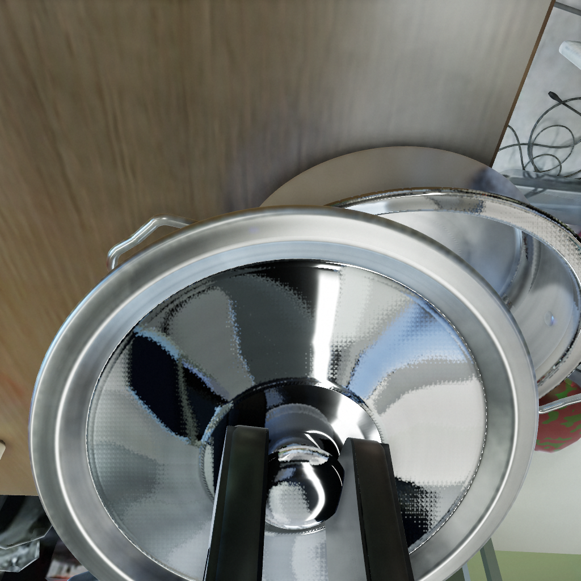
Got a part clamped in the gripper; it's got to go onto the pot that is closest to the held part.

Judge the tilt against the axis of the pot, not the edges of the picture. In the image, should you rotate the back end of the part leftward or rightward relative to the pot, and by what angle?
Leftward, 9°

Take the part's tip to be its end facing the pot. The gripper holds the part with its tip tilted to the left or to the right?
The tip is tilted to the left.

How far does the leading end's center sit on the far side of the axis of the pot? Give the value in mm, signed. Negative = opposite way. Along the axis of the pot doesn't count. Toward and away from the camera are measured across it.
-11.7

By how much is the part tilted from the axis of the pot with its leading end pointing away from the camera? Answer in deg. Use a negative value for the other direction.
25

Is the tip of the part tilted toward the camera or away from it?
away
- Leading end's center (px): (292, 449)
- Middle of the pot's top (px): (392, 355)
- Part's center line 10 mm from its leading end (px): (297, 485)
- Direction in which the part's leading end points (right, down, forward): [-0.08, -0.33, 0.94]
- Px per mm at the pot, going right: 3.9
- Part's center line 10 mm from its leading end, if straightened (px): (292, 500)
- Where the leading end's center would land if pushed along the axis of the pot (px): (294, 334)
